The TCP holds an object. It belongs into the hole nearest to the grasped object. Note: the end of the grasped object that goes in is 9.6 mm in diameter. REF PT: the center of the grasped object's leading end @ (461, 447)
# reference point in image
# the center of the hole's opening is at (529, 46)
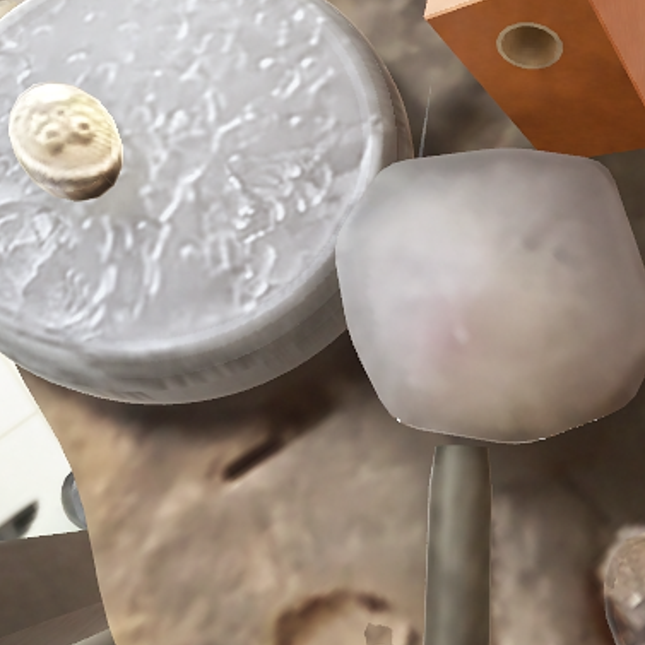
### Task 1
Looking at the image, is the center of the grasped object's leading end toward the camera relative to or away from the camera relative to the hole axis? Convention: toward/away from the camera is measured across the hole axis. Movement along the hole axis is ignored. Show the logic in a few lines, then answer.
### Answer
Leading end at (461, 447), hole at (529, 46)
Gap along the axis ≈ 74.2 mm
Pushed straight in, it lands at (526, 52)
Its miss has a component of 5.8 px away from the camera
Scale that way ≈ 3.64 px/mm
Offset = 5.8 / 3.64 = 1.6 mm
So: Away
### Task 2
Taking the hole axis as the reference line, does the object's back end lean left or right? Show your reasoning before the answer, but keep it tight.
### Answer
Leading end at (461, 447)
20 mm back along its center line: (458, 582)
If it were straight, that would be at (439, 580)
The difference has a component of 18.8 px right
At about 6.66 px/mm, that's 18.8 / 6.66 = 2.8 mm
Its back end leans asin(2.8 / 20) = 8° that way, so its leading end points left
So: Right
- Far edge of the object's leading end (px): (461, 448)
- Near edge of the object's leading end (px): (461, 445)
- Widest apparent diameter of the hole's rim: 58 px
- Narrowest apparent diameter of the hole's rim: 40 px
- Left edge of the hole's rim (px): (500, 42)
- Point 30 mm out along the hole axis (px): (505, 191)
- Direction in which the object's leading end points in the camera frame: [0.02, -0.97, 0.26]
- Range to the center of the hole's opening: 12.7 cm
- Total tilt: 8°
